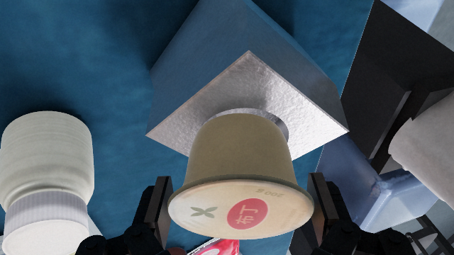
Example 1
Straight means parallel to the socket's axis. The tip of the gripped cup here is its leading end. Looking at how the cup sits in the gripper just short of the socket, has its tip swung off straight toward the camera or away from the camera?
Its tip has swung 2° toward the camera.

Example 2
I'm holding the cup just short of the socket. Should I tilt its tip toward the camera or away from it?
Away from the camera.

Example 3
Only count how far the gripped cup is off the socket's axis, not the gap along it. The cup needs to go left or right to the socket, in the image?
Right

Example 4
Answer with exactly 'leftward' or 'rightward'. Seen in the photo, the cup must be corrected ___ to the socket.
rightward

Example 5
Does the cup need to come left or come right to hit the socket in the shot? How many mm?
Right, 2.9 mm

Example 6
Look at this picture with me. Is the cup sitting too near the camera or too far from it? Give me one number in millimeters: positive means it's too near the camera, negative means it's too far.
+20.8 mm
